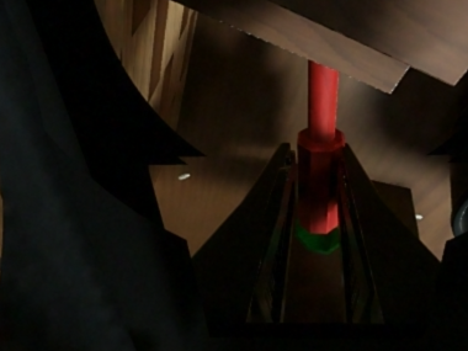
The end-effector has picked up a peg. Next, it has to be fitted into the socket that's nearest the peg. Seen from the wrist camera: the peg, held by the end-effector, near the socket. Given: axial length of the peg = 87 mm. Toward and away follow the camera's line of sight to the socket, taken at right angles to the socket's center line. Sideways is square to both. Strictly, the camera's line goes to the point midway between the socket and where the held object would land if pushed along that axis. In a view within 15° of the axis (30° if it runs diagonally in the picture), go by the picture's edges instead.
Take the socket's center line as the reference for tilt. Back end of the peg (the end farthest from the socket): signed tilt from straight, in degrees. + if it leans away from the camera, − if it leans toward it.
2°

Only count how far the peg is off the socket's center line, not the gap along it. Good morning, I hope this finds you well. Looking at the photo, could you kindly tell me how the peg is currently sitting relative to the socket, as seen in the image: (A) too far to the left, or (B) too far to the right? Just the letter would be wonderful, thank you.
A

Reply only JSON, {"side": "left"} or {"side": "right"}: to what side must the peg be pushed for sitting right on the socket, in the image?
{"side": "right"}

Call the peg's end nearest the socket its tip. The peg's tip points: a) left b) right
b

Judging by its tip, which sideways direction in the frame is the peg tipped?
Right

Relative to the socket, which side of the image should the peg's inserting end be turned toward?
Left

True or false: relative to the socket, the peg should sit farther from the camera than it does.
True

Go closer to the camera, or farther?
Farther.

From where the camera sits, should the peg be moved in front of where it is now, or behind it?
behind
